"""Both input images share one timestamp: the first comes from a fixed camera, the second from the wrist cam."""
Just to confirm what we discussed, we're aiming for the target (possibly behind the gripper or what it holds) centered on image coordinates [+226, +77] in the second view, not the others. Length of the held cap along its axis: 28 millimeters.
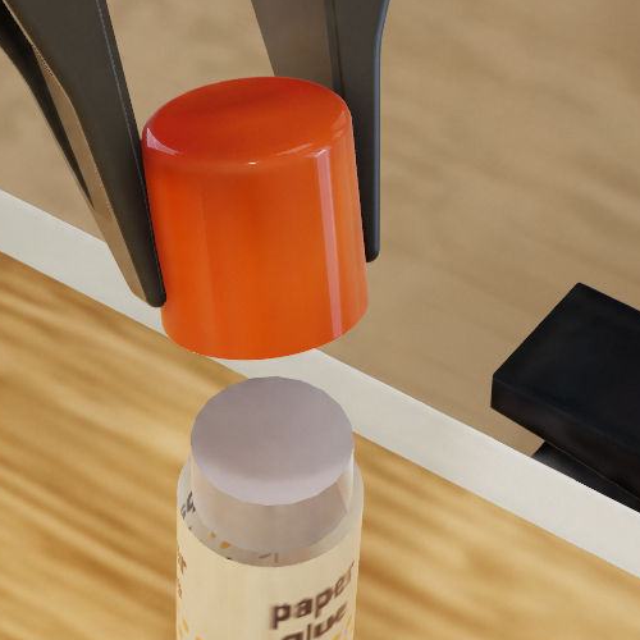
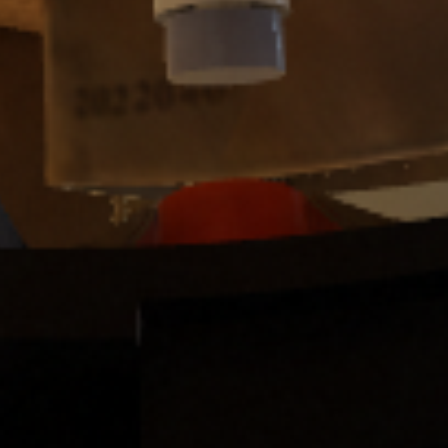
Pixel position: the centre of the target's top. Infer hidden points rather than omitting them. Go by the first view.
(272, 440)

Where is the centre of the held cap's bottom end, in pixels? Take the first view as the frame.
(265, 310)

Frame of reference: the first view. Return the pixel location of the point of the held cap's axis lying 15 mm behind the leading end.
(252, 206)

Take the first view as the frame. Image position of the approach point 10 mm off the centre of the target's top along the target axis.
(272, 393)

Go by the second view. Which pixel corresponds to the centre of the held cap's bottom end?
(232, 210)

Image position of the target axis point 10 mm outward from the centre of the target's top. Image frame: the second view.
(229, 130)

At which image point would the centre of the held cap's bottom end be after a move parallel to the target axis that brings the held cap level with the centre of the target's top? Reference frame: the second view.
(225, 75)

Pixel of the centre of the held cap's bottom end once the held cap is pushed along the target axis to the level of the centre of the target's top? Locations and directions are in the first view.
(265, 428)

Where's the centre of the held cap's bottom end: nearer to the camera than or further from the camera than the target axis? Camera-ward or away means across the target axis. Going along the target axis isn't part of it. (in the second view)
Nearer

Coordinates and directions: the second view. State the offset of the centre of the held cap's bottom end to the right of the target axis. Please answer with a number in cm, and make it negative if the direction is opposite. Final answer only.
0.0

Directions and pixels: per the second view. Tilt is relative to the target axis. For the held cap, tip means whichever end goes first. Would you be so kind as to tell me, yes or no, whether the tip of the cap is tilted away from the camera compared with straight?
Yes
